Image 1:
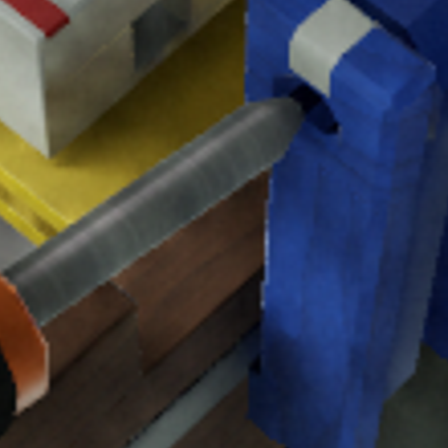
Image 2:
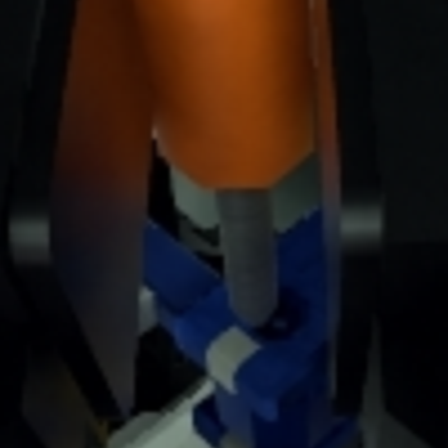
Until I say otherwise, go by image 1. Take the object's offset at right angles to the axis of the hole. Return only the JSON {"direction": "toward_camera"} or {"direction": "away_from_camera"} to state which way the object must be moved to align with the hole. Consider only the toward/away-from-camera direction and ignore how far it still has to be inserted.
{"direction": "away_from_camera"}

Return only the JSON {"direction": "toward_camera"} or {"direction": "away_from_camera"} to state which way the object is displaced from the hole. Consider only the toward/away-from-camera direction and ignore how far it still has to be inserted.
{"direction": "toward_camera"}

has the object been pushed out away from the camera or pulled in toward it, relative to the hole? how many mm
pulled in toward the camera, 3.0 mm

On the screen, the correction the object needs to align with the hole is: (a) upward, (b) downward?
(b) downward

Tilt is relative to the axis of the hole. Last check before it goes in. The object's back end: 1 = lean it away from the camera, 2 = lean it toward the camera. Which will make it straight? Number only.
1

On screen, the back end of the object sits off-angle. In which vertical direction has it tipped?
Up

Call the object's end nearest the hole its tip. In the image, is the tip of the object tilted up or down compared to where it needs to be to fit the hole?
down

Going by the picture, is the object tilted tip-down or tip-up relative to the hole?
tip-down
